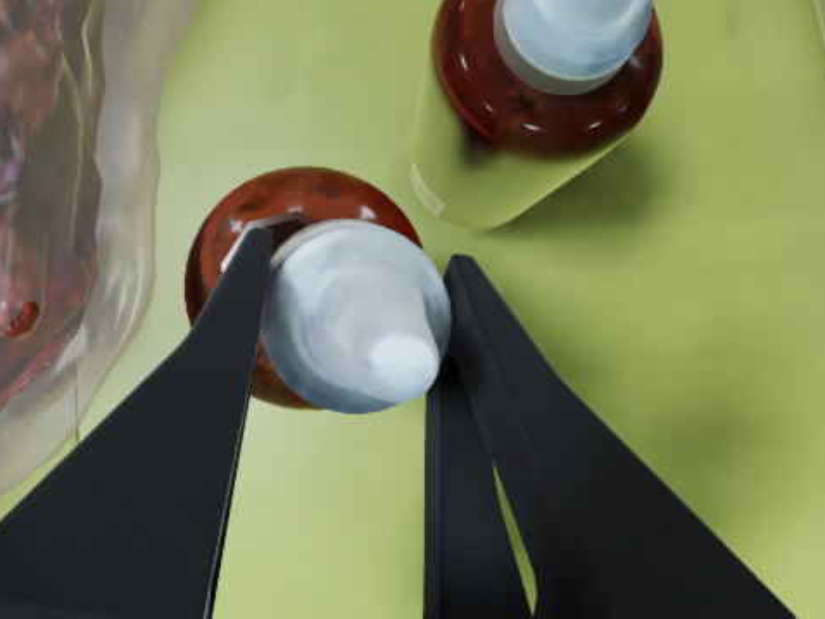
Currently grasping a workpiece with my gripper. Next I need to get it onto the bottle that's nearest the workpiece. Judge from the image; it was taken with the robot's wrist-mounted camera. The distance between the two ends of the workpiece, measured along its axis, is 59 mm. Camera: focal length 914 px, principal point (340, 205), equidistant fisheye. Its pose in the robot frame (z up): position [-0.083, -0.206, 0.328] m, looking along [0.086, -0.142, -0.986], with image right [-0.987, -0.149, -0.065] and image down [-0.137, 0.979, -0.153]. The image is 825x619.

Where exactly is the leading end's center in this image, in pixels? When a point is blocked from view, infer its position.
(343, 306)
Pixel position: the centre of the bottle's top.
(286, 276)
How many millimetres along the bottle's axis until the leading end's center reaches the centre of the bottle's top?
Can't tell exactly from nearly end-on: roughly 0 to 15 mm. A side view would settle it.
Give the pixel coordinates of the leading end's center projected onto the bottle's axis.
(282, 273)
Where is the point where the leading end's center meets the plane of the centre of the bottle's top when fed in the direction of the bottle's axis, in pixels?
(345, 307)
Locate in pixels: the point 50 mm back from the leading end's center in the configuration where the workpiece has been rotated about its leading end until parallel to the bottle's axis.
(313, 285)
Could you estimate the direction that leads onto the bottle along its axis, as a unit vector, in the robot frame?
[0.00, 0.00, -1.00]
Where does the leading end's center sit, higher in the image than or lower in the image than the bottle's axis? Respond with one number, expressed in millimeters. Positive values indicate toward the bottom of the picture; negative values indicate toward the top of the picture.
5.3
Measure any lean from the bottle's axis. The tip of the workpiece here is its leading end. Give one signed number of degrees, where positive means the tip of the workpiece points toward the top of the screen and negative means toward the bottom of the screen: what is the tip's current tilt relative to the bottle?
9
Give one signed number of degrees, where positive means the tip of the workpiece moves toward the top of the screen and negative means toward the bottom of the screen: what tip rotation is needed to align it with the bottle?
-9
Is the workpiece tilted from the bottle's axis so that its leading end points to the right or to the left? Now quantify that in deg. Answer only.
left, 9°
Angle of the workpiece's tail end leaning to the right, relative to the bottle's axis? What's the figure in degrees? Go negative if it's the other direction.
9
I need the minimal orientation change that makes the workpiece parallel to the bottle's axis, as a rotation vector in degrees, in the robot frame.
[7, 11, 0]
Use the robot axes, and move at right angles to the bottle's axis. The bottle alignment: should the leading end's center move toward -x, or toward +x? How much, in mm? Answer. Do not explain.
+x, 10.5 mm
